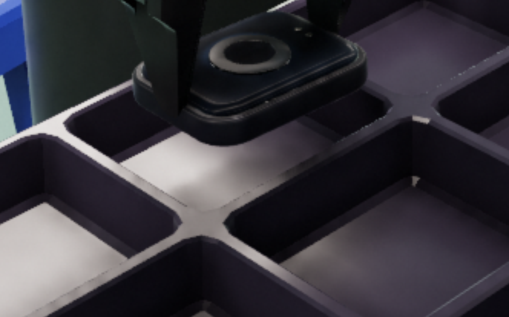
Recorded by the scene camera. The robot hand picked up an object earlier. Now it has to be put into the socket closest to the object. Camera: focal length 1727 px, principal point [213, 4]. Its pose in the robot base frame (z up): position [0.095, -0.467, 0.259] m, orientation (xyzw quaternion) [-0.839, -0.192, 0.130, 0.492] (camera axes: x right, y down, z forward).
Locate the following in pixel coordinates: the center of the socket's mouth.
[228, 114]
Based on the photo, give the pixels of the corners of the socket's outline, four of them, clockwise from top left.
[55, 122], [250, 28], [401, 105], [203, 215]
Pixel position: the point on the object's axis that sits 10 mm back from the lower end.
[249, 54]
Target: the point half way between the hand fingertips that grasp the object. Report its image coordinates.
[249, 76]
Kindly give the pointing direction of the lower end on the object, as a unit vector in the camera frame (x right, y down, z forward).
[0.04, 0.89, 0.44]
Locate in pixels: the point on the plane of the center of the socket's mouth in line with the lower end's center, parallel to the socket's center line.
[252, 142]
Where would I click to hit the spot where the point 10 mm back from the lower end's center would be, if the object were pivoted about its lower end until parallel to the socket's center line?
[250, 55]
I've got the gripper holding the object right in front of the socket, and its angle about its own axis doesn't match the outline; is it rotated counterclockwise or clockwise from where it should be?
It's rotated 3° clockwise from where it should be.
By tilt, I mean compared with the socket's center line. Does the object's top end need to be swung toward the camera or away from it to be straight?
The top end needs to be swung toward the camera.
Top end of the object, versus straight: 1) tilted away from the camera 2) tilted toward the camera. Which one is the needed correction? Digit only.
2
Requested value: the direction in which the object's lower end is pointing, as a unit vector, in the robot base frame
[0.03, -0.03, -1.00]
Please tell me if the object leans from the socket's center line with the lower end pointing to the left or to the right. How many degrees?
Right, 1 degree
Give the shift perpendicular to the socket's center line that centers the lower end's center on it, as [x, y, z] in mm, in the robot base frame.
[-11.1, 9.1, 0.0]
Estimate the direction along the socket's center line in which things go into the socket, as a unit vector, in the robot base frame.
[0.00, 0.00, -1.00]
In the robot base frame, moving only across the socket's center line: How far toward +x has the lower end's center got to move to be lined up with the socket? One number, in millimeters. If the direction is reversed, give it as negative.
-11
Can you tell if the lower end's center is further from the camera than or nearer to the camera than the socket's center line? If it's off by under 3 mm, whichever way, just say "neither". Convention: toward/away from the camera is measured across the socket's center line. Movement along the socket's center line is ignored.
Nearer
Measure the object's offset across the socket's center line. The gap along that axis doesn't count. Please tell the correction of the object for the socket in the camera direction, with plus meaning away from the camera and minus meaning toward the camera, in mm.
+13 mm
